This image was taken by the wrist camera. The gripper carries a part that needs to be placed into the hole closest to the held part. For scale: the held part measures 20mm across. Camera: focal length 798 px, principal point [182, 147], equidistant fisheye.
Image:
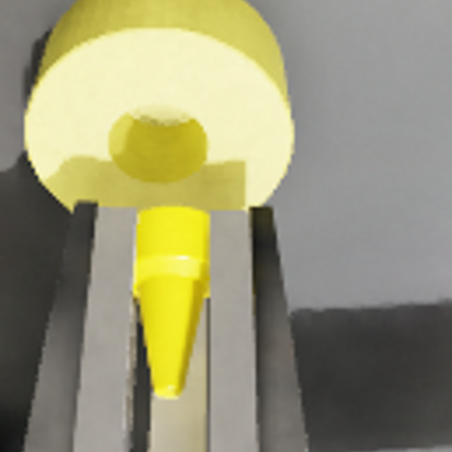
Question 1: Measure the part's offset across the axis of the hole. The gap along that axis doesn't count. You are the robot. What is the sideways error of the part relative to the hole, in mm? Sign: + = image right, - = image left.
+4 mm

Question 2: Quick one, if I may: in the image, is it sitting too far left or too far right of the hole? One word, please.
right

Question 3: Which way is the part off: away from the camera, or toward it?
away

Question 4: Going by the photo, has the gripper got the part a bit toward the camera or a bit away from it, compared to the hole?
A bit away from the camera, 8 mm.

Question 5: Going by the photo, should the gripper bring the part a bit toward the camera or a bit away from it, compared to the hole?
A bit toward the camera, 8 mm.

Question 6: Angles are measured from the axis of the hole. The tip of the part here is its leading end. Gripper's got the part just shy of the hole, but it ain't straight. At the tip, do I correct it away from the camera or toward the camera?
Away

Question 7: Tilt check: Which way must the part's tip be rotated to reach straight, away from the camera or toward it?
The tip must be rotated 14° away from the camera.

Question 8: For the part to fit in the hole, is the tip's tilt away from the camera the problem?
No
